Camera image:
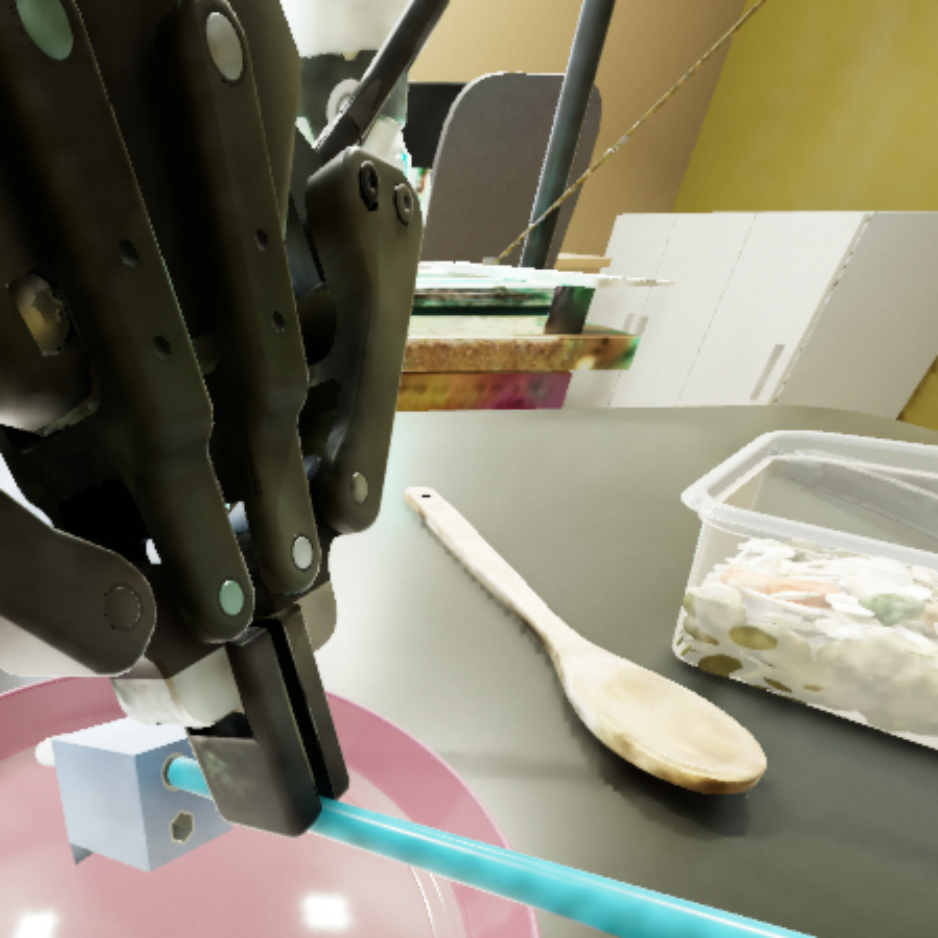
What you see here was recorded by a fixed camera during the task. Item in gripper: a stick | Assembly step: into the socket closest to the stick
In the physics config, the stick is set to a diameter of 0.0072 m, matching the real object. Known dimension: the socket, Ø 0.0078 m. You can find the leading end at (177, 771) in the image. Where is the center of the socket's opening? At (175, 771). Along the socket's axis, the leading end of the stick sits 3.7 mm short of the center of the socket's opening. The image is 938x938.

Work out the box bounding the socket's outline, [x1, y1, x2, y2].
[163, 755, 187, 787]
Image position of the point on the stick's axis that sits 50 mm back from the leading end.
(363, 829)
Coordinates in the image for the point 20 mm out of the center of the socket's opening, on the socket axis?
(238, 784)
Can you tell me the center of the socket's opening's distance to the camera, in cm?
14.8 cm
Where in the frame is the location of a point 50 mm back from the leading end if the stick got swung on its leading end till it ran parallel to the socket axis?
(369, 810)
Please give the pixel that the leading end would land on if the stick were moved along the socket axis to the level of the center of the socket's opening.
(166, 769)
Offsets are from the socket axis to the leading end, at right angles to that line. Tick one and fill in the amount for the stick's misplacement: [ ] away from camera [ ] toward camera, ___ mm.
Toward camera, 3.0 mm
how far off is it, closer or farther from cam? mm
closer, 3.0 mm
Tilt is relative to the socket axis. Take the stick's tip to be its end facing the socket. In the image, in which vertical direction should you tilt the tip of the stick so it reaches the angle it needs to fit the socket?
Down
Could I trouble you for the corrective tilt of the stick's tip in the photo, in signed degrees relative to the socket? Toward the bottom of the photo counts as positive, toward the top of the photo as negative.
+4°
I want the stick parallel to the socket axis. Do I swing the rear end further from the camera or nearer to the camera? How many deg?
further, 1°
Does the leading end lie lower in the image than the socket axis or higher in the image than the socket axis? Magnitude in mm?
higher, 0.1 mm
